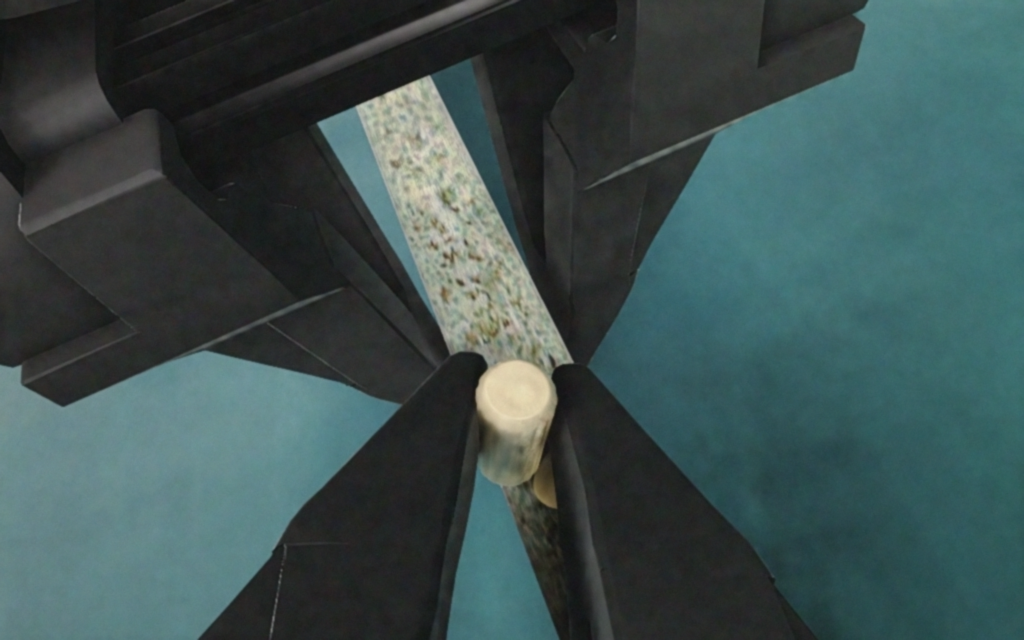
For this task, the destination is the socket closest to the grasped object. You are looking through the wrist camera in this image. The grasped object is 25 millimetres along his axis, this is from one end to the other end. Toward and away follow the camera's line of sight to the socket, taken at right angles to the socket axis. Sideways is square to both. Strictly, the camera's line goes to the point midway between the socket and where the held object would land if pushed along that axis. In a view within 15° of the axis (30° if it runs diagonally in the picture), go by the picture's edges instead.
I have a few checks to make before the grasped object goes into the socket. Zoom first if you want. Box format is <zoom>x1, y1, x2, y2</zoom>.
<zoom>350, 280, 690, 620</zoom>
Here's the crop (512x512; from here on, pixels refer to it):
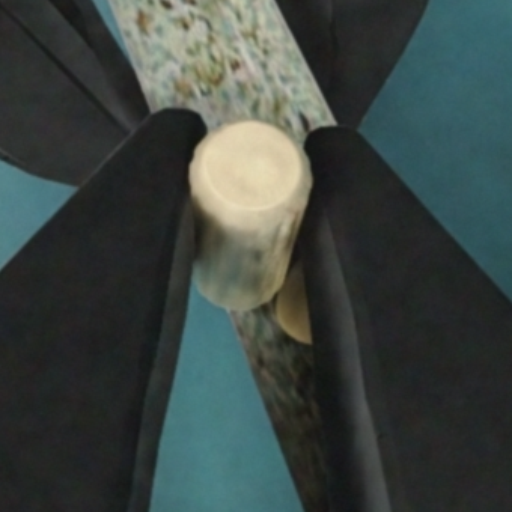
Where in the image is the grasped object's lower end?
(236, 270)
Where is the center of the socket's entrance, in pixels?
(321, 295)
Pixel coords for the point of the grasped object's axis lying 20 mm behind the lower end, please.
(248, 188)
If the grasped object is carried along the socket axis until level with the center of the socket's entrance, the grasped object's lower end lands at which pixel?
(245, 286)
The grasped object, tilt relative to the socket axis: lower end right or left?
Left
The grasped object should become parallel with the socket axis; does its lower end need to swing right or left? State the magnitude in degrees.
Right, 10 degrees
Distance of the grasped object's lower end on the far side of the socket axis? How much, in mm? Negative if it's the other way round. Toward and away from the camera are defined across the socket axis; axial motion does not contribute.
3.7
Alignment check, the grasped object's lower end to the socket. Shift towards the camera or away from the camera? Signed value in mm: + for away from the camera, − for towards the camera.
-3.7
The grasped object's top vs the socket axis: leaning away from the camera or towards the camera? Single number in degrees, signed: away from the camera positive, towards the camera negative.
-11
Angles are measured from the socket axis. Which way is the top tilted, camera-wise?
Toward the camera.
